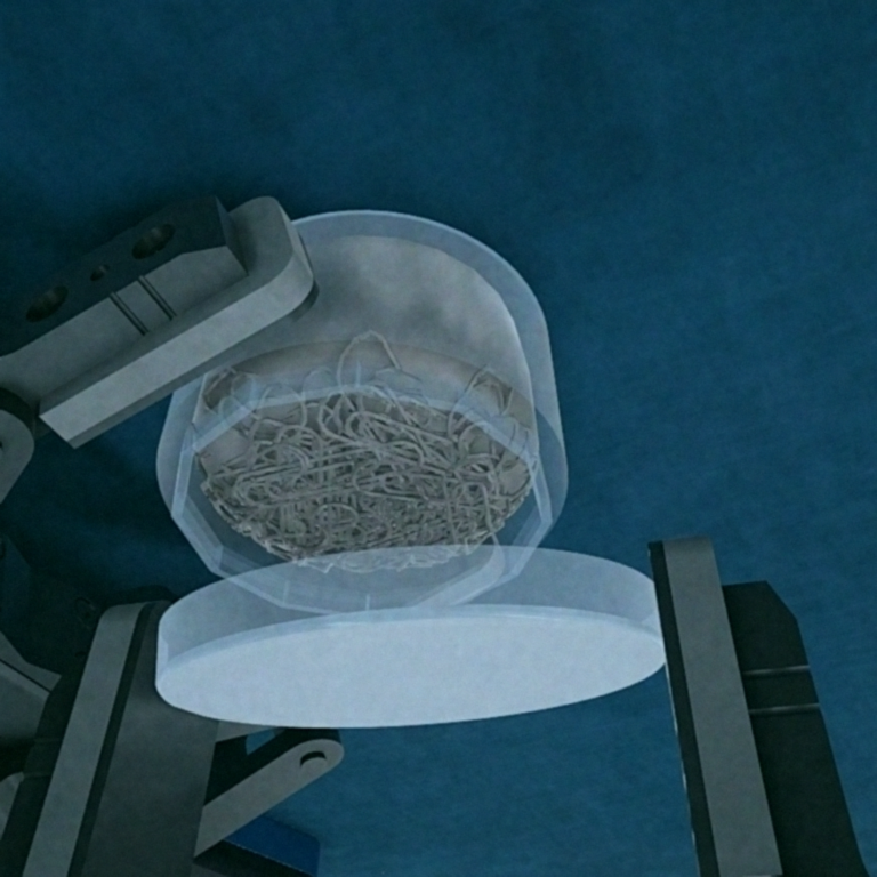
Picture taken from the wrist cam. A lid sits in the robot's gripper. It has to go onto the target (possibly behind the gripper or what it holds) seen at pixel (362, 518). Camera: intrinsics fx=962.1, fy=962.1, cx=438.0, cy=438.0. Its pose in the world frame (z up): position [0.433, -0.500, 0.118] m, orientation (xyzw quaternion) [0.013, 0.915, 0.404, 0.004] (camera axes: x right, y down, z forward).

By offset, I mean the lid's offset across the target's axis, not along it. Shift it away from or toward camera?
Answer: Away

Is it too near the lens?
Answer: Yes

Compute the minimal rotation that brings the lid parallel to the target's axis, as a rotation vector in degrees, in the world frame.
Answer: [17, 3, 0]

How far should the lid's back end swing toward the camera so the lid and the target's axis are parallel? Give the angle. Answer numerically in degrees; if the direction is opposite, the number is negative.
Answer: 17

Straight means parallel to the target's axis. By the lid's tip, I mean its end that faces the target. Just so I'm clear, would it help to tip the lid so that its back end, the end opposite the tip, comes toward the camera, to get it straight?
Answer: Yes

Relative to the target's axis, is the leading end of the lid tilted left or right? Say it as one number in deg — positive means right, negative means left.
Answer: -5

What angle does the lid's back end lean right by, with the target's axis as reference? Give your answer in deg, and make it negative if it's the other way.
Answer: 5

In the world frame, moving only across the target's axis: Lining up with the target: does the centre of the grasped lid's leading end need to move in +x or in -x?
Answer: +x

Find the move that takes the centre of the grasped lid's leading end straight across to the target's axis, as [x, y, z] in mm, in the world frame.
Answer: [7.6, 5.1, 0.0]

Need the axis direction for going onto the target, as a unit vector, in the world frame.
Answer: [0.00, 0.00, -1.00]

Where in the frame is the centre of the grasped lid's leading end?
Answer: (412, 626)

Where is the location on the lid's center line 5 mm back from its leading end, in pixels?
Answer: (415, 667)

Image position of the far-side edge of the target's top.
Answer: (361, 620)

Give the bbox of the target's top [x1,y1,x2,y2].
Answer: [174, 383, 551, 619]

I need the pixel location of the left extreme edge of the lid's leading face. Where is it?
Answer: (163, 640)

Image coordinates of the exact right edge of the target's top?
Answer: (551, 525)

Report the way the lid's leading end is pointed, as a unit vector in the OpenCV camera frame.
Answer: [-0.07, -0.90, 0.43]

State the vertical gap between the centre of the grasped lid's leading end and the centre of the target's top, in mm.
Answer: 20.8 mm

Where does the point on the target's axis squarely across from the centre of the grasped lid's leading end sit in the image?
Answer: (354, 649)

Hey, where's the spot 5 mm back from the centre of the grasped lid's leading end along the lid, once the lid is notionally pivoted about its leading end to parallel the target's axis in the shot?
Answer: (412, 663)

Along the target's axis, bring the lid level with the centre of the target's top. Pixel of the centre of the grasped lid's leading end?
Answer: (414, 495)
